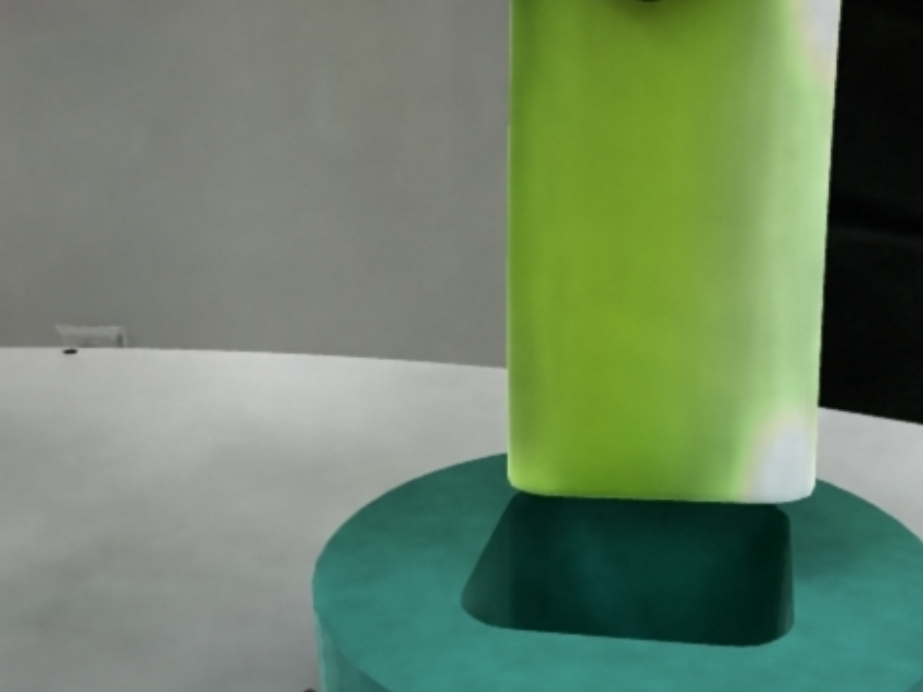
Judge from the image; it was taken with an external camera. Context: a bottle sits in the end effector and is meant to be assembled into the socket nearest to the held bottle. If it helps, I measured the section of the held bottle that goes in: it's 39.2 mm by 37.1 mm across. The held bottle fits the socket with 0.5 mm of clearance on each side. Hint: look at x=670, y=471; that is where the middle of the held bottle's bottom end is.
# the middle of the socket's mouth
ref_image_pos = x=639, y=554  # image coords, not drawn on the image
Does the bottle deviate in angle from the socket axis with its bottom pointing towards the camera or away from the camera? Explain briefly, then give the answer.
If it were straight, the bottle would be seen about 68° from end-on
It's seen about 80° from end-on
Its top leans 80 - 68 = 12° away from the camera, so its bottom points towards the camera
Final answer: Towards
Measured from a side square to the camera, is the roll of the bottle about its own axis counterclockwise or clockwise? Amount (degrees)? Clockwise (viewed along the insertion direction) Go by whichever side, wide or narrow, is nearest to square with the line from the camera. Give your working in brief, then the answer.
Across its bottom, its midline runs from x=532, y=466 to x=811, y=476
Square to the camera, that would run from x=530, y=468 to x=810, y=474
So it's rolled about 5° clockwise
Final answer: Clockwise, 5°
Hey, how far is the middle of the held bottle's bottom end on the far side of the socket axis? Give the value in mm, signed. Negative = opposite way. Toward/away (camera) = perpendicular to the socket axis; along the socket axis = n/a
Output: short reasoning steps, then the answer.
Bottom at x=670, y=471, socket at x=639, y=554
Gap along the axis ≈ 6.4 mm
Pushed straight in, it lands at x=667, y=515
Its miss has a component of 40.2 px away from the camera
Scale that way ≈ 3.38 px/mm
Offset = 40.2 / 3.38 = 11.9 mm
Final answer: 11.9
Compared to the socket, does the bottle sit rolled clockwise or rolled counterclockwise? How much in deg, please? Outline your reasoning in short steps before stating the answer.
Across its bottom, its midline runs from x=532, y=466 to x=811, y=476
Matched to the socket, that would run from x=531, y=467 to x=811, y=475
So it's rolled about 2° clockwise
Final answer: Clockwise, 2°
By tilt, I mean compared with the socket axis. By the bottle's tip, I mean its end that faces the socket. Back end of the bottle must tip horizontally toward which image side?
Right
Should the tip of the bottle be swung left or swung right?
It should be swung left.
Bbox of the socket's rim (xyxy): [445, 480, 799, 653]
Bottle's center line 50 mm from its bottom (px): x=678, y=69
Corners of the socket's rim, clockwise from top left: x=520, y=480, x=788, y=501, x=799, y=653, x=445, y=623
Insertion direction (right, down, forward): [-0.06, 0.91, 0.40]
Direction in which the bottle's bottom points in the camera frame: [-0.02, 0.98, 0.20]
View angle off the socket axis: 63°
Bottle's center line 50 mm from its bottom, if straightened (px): x=695, y=62
